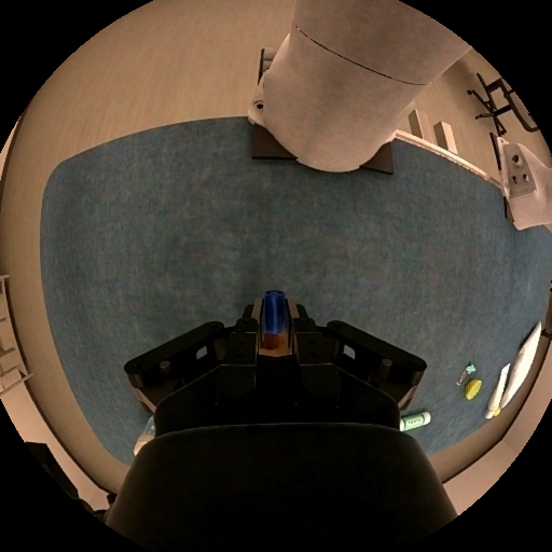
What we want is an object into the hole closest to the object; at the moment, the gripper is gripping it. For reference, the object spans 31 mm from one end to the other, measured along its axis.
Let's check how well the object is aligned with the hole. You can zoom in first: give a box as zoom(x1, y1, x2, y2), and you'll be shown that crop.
zoom(220, 250, 330, 360)
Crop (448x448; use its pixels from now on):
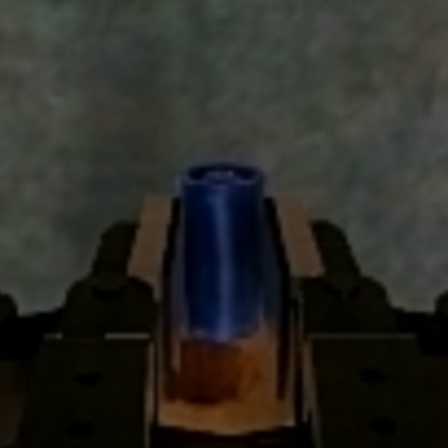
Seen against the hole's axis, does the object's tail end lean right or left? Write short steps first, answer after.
Leading end at (222, 325)
30 mm back along its center line: (221, 179)
If it were straight, that would be at (232, 196)
The difference has a component of 12.0 px left
At about 5.53 px/mm, that's 12.0 / 5.53 = 2.2 mm
Its tail end leans asin(2.2 / 30) = 4° that way, so its leading end points right
Answer: left
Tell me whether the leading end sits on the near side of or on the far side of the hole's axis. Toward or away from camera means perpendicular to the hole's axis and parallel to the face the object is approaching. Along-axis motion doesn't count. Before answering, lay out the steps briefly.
Leading end at (222, 325), hole at (203, 370)
Gap along the axis ≈ 15.1 mm
Pushed straight in, it lands at (218, 379)
Its miss has a component of 8.7 px to the near side
Scale that way ≈ 3.28 px/mm
Offset = 8.7 / 3.28 = 2.7 mm
Answer: near side
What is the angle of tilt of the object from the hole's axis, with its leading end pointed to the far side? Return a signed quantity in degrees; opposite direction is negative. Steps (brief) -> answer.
If it were straight, the object would be seen about 50° from end-on
It's seen about 64° from end-on
Its tail end leans 64 - 50 = 14° to the far side, so its leading end points to the near side
Answer: -14
